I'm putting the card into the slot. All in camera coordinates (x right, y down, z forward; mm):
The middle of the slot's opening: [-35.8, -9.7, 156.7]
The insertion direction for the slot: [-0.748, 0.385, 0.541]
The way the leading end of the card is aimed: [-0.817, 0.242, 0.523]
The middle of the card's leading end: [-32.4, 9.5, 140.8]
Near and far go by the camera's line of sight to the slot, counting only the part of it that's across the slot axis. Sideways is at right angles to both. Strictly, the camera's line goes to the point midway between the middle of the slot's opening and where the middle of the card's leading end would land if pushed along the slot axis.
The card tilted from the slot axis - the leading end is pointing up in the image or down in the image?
Up

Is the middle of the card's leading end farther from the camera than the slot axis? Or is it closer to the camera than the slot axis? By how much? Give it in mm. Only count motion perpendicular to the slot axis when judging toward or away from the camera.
18.9 mm closer

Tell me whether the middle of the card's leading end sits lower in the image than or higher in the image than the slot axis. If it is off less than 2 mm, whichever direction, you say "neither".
Lower
